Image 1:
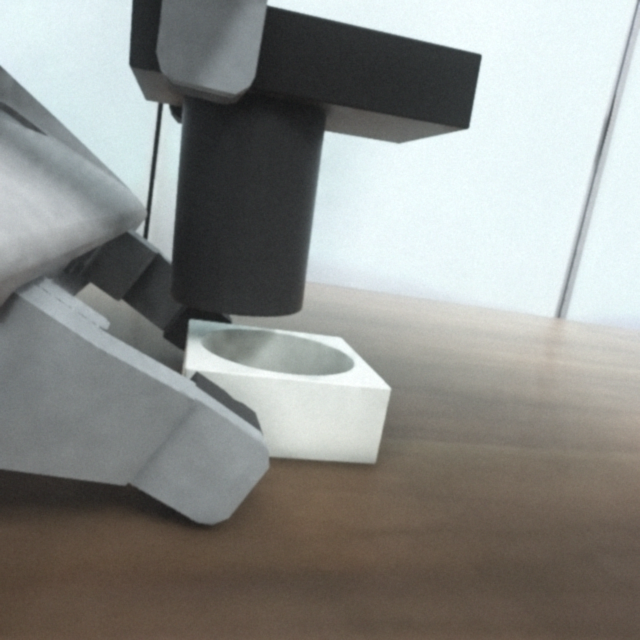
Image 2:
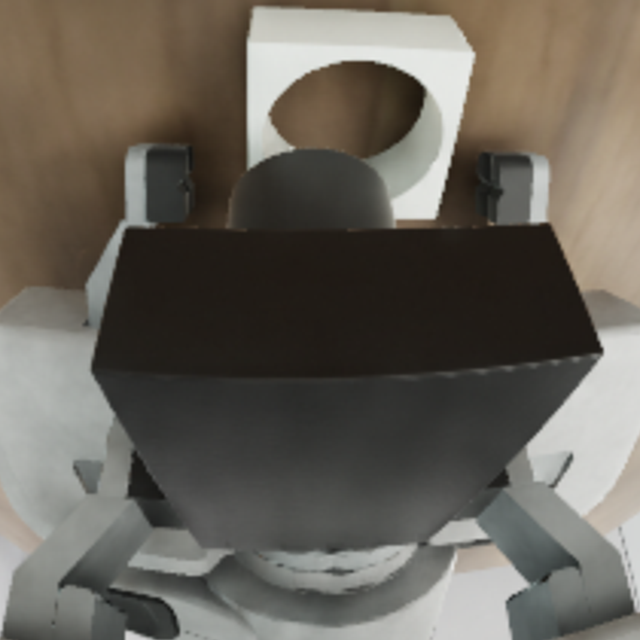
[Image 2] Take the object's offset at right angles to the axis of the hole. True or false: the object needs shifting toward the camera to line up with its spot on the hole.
True

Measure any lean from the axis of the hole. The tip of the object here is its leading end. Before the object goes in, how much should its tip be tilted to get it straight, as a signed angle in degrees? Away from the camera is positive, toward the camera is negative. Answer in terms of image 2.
+3°

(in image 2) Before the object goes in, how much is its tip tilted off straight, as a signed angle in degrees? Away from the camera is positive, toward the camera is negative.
-3°

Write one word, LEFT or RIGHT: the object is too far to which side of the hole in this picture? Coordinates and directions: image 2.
LEFT
